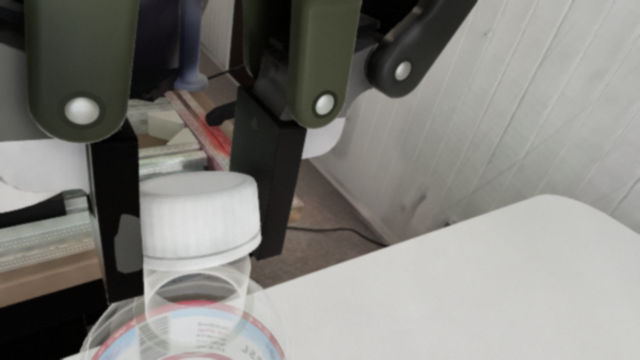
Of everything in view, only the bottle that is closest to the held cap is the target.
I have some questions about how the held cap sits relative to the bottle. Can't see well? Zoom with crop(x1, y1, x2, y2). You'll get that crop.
crop(30, 90, 300, 360)
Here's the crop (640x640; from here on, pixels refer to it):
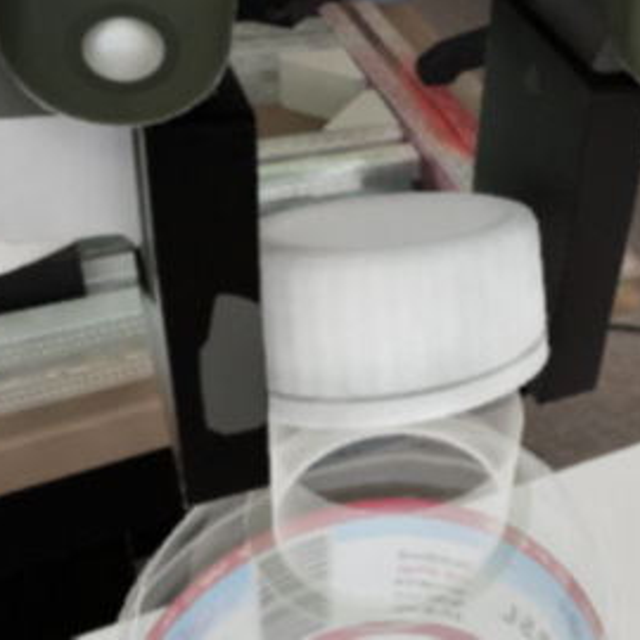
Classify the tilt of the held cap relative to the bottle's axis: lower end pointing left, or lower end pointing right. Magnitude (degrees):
9° right
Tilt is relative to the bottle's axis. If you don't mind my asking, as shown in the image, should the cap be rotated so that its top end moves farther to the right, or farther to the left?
Its top end should move 9° farther to the right.
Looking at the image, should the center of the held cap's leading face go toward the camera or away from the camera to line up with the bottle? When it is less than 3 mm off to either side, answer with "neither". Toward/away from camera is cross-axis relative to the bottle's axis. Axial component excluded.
neither
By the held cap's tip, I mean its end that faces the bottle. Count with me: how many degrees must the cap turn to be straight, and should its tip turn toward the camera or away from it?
23 degrees, away from the camera.
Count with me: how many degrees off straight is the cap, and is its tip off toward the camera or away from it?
23 degrees, toward the camera.
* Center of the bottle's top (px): (395, 496)
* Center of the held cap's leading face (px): (400, 363)
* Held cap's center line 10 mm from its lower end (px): (389, 263)
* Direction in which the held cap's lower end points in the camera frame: [0.03, 0.97, 0.23]
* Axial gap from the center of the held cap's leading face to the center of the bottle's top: 20.7 mm
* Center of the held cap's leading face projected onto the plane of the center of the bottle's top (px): (392, 500)
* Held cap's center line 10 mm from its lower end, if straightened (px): (404, 283)
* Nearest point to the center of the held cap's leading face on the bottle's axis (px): (403, 359)
